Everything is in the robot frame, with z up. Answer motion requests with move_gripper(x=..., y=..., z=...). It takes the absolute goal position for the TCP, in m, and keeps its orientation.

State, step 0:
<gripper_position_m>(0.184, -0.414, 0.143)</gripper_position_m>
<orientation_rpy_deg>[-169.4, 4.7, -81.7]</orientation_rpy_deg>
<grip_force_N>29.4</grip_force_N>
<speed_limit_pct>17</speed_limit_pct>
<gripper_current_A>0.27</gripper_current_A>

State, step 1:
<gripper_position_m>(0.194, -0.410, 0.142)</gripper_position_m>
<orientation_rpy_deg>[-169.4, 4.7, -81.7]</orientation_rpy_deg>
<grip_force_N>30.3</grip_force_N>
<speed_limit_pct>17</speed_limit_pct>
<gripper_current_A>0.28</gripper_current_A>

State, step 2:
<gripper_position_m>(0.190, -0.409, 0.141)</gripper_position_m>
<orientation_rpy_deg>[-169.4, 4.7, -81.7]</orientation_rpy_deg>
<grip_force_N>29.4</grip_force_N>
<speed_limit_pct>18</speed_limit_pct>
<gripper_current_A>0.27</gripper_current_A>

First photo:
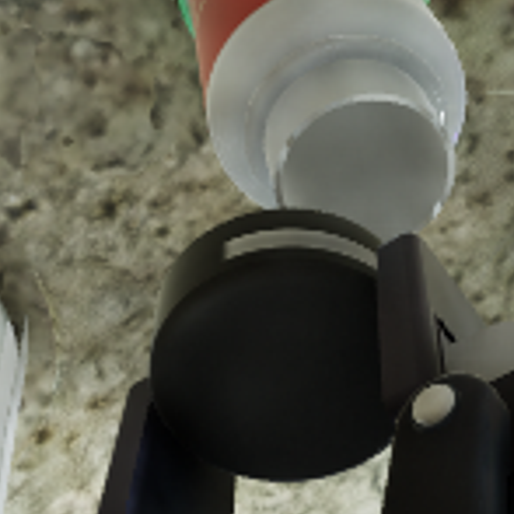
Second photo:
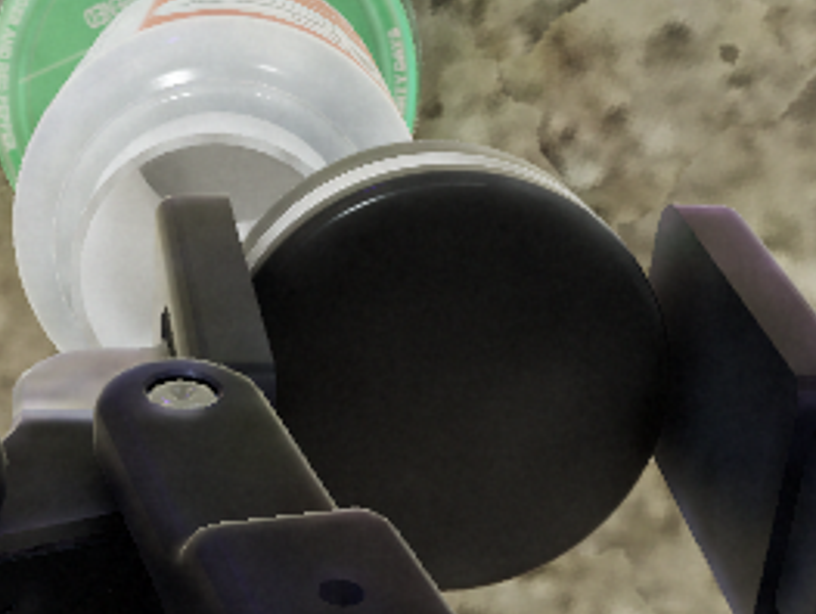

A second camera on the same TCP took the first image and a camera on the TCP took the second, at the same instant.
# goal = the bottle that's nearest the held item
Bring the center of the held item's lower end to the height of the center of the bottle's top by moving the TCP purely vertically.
move_gripper(x=0.190, y=-0.409, z=0.120)

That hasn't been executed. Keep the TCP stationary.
move_gripper(x=0.190, y=-0.409, z=0.141)
